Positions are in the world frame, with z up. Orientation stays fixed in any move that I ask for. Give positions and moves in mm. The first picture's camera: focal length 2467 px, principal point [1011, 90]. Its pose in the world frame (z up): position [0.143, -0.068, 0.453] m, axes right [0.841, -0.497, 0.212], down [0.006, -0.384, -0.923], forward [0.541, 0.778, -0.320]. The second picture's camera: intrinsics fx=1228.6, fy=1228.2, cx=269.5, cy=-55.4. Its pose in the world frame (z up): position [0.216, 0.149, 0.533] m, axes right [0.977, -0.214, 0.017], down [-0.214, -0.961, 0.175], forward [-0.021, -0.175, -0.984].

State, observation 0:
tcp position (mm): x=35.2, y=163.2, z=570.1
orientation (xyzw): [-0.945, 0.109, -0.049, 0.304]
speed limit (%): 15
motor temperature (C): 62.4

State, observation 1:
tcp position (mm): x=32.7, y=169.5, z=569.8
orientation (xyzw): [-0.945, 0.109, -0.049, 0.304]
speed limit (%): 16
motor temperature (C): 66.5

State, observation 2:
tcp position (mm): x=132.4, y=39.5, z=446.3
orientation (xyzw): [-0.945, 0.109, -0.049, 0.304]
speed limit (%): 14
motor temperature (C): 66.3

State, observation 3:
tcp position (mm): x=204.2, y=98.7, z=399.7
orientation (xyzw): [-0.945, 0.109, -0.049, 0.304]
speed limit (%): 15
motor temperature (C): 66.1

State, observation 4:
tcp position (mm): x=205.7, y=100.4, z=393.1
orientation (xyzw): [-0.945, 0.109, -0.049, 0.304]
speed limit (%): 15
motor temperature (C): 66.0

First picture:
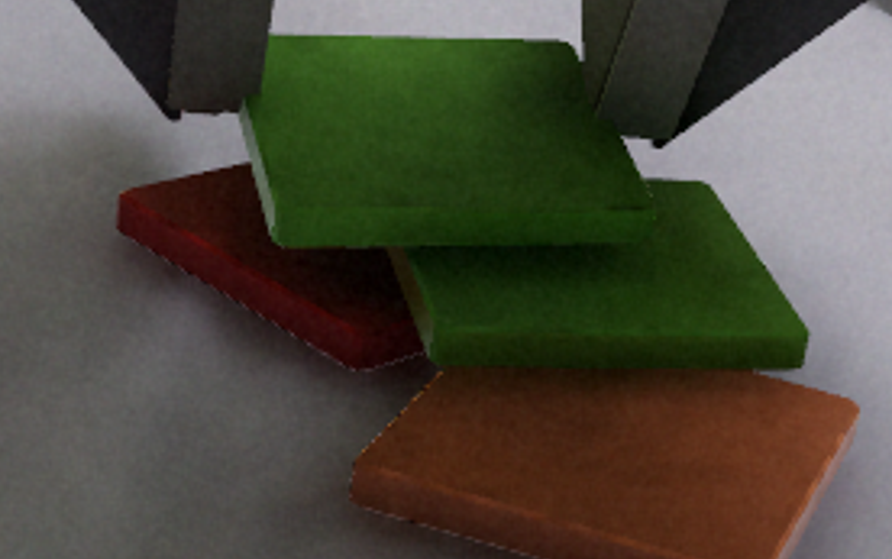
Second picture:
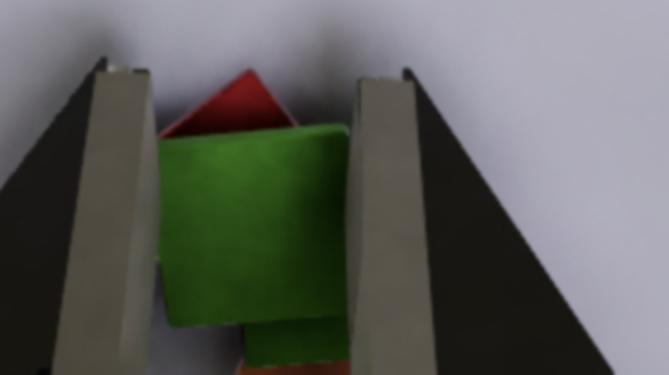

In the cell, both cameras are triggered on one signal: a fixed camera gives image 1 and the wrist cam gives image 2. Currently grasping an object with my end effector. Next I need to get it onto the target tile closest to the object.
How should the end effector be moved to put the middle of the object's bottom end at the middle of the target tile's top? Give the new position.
x=213.8, y=90.1, z=390.5
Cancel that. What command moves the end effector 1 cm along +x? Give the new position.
x=215.7, y=100.4, z=393.1
